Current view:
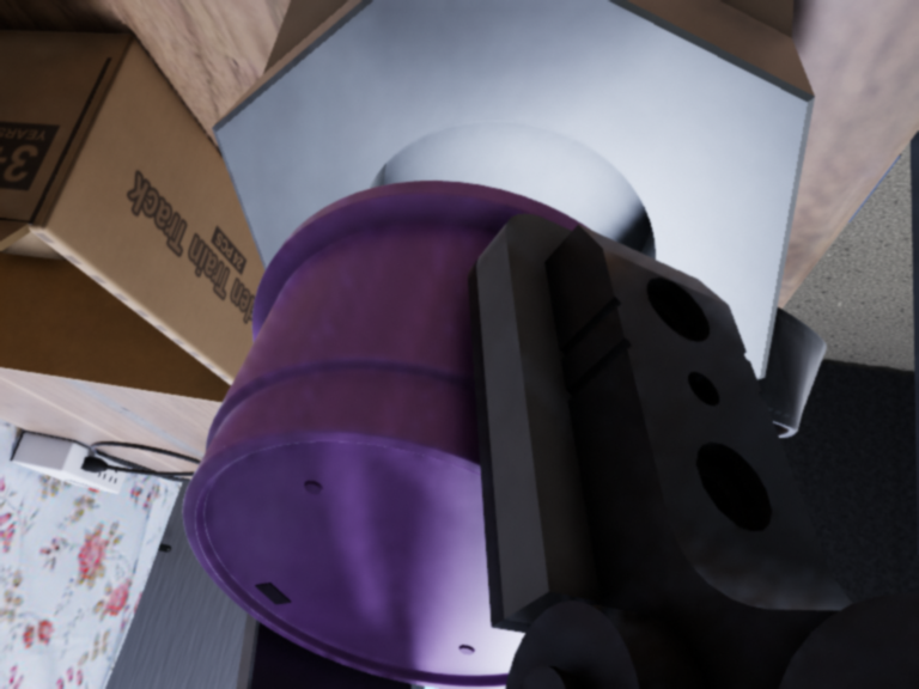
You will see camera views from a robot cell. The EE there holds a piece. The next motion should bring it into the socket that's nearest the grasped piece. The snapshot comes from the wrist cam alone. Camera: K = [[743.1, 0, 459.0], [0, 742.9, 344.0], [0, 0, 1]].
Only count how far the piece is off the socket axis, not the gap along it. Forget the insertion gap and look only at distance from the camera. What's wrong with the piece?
Too close to the camera.
